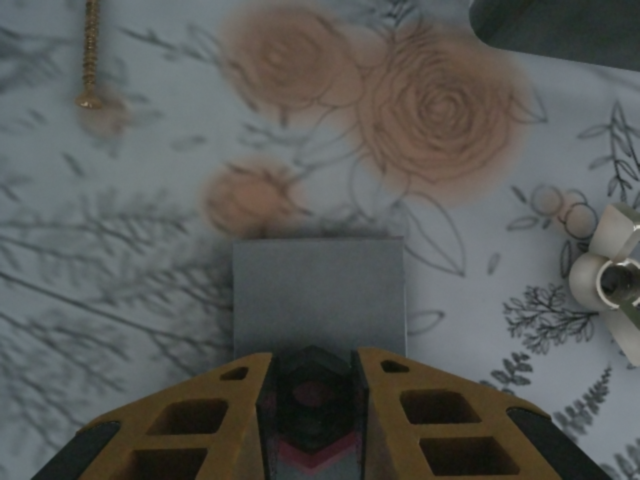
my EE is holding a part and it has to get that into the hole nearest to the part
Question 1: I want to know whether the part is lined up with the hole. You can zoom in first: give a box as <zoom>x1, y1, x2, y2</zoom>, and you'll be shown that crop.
<zoom>160, 190, 450, 480</zoom>
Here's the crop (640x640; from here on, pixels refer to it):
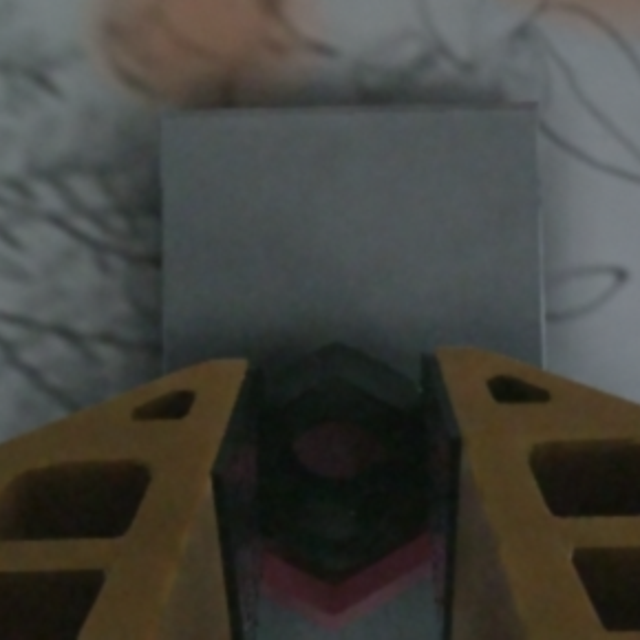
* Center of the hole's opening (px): (330, 502)
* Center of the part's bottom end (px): (337, 428)
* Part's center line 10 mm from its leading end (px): (336, 475)
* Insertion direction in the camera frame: [0.00, 0.01, 1.00]
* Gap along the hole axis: 1.2 mm
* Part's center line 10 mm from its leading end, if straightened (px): (336, 463)
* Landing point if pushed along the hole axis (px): (338, 424)
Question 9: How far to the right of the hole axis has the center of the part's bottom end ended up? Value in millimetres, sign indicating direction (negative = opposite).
0.4
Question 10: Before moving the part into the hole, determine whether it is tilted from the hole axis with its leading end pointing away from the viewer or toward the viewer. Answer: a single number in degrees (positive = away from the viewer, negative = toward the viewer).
-7
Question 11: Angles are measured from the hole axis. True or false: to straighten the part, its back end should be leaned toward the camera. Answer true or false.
true
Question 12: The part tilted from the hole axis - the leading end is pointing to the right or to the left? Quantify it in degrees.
Left, 1°
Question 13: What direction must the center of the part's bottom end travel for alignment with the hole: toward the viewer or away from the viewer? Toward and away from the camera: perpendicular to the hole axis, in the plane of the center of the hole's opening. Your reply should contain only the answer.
Away
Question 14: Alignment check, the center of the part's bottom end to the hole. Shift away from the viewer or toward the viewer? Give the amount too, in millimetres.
Away, 8.4 mm
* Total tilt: 7°
